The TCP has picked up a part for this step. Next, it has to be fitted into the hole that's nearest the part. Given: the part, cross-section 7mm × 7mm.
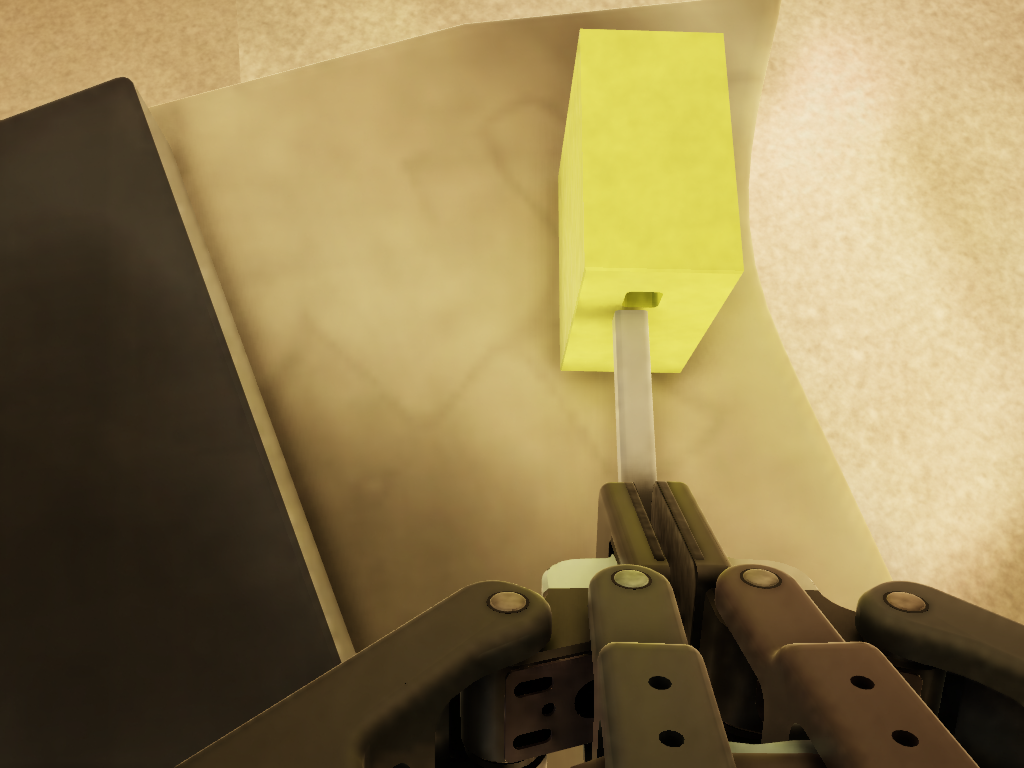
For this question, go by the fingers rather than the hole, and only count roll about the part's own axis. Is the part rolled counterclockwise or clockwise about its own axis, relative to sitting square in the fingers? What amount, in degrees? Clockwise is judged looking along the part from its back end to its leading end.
1° counterclockwise

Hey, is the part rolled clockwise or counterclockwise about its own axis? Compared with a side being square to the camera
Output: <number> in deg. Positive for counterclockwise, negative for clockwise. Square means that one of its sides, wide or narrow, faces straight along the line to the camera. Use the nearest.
-9

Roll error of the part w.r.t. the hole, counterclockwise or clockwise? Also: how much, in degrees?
2° counterclockwise

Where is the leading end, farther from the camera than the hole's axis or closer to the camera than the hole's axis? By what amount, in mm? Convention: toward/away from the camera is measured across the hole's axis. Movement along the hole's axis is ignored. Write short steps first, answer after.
Leading end at (629, 317), hole at (642, 299)
Gap along the axis ≈ 1.5 mm
Pushed straight in, it lands at (629, 310)
Its miss has a component of 10.3 px farther from the camera
Scale that way ≈ 1.95 px/mm
Offset = 10.3 / 1.95 = 5.3 mm
Answer: 5.3 mm farther

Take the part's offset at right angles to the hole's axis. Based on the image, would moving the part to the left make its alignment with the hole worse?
Yes

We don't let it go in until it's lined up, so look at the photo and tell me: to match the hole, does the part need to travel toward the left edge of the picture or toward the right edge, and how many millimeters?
Toward the right edge, 2.8 mm

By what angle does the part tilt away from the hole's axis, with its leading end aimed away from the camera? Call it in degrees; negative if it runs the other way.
1

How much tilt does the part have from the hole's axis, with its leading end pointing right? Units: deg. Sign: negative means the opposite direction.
0

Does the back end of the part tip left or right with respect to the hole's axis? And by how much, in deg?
0°

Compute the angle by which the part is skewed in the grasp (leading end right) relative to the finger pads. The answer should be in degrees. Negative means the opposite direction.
0

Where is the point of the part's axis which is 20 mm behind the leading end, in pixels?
(633, 405)

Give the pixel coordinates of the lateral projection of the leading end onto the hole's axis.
(642, 306)
